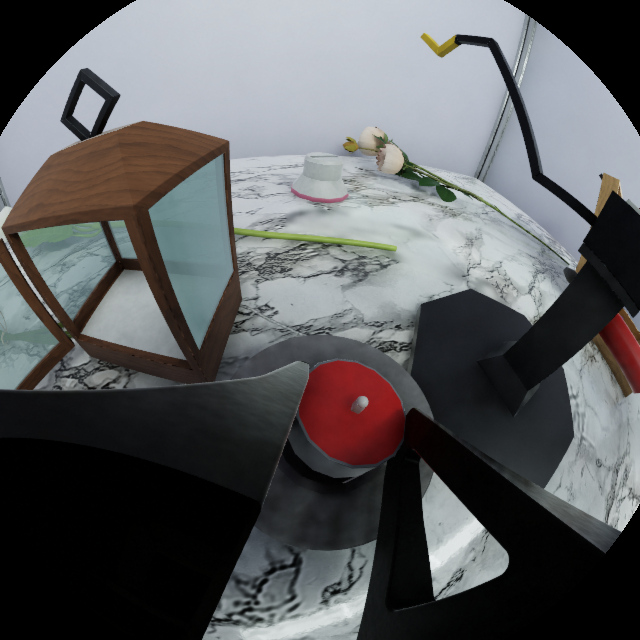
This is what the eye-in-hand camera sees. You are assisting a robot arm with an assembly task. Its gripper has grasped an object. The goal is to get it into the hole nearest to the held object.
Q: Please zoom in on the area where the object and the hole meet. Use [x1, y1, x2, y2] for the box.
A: [240, 330, 430, 520]
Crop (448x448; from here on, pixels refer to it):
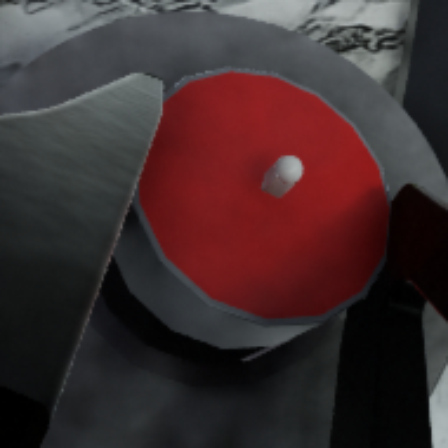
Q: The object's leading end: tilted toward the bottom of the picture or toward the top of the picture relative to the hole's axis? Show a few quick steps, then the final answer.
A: Leading end at (232, 224)
20 mm back along its center line: (293, 164)
If it were straight, that would be at (264, 180)
The difference has a component of 18.0 px toward the top of the picture
At about 7.64 px/mm, that's 18.0 / 7.64 = 2.4 mm
Its back end leans asin(2.4 / 20) = 7° that way, so its leading end points toward the bottom of the picture
So: down
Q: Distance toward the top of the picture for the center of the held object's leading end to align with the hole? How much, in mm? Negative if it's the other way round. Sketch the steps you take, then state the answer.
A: Leading end at (232, 224), hole at (215, 240)
Gap along the axis ≈ 6.4 mm
Pushed straight in, it lands at (224, 235)
Its miss has a component of 5.5 px toward the top of the picture
Scale that way ≈ 5.99 px/mm
Offset = 5.5 / 5.99 = 0.9 mm
So: -0.9
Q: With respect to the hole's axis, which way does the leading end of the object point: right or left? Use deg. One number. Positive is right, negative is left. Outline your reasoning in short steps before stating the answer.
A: Leading end at (232, 224)
20 mm back along its center line: (293, 164)
If it were straight, that would be at (264, 180)
The difference has a component of 31.5 px right
At about 7.96 px/mm, that's 31.5 / 7.96 = 4.0 mm
Its back end leans asin(4.0 / 20) = 12° that way, so its leading end points left
So: -12
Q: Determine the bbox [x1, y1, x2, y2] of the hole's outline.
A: [89, 129, 336, 363]
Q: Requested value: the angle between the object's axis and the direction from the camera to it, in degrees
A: 32 degrees
